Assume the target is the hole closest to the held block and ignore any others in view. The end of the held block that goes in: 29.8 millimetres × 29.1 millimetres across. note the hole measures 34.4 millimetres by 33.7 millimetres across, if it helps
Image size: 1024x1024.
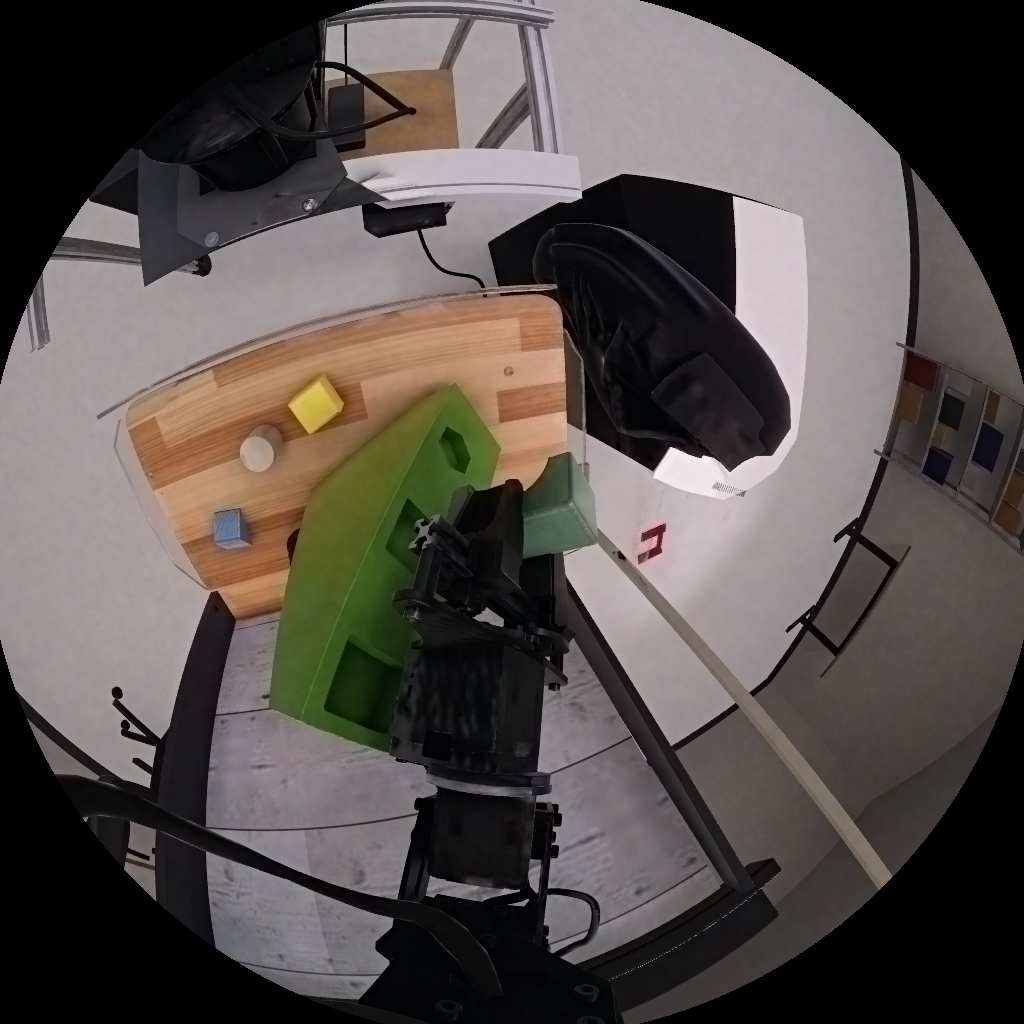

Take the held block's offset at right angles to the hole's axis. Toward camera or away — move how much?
4.9 mm toward the camera.
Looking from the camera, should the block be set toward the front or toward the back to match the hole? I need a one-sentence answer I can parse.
It should be set toward the front.
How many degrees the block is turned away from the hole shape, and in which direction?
5° counterclockwise
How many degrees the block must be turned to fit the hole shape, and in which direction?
5° clockwise
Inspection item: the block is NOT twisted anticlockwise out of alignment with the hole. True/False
False
